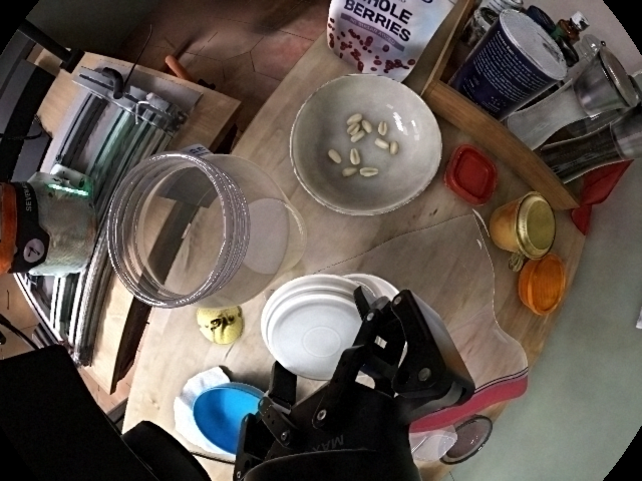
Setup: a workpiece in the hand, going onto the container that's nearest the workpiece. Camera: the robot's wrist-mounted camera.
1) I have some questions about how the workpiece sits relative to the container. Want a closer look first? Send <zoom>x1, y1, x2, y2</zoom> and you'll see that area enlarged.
<zoom>140, 170, 450, 480</zoom>
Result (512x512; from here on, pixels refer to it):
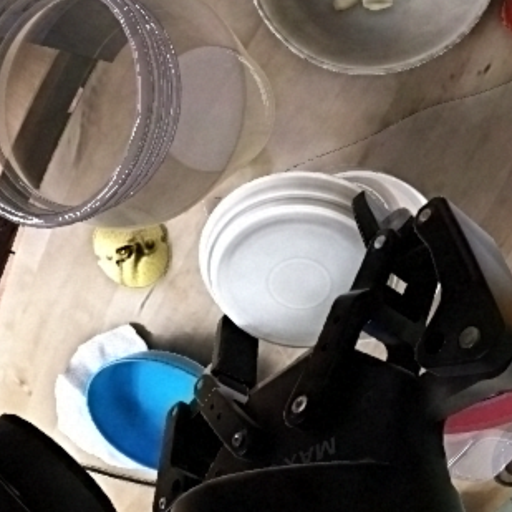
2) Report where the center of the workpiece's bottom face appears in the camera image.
(301, 269)
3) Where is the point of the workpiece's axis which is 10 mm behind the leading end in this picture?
(301, 281)
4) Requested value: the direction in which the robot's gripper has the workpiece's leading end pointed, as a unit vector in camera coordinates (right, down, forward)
[0.04, -0.21, 0.98]
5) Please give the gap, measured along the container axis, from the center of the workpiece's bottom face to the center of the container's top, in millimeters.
11.9
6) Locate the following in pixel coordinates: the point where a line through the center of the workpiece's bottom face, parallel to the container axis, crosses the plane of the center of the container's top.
(302, 260)
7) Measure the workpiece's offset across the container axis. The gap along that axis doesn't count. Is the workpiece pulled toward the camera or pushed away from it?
pulled
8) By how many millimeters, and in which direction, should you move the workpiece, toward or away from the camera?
6.3 mm away from the camera
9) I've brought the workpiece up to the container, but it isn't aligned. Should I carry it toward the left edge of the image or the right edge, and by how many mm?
The right edge, 27.7 mm
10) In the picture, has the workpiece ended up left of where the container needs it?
Yes
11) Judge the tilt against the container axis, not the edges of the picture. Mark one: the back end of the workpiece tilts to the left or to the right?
left
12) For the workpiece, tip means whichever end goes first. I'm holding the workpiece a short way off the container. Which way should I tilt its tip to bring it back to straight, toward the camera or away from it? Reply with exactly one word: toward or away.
away
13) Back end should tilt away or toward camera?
toward
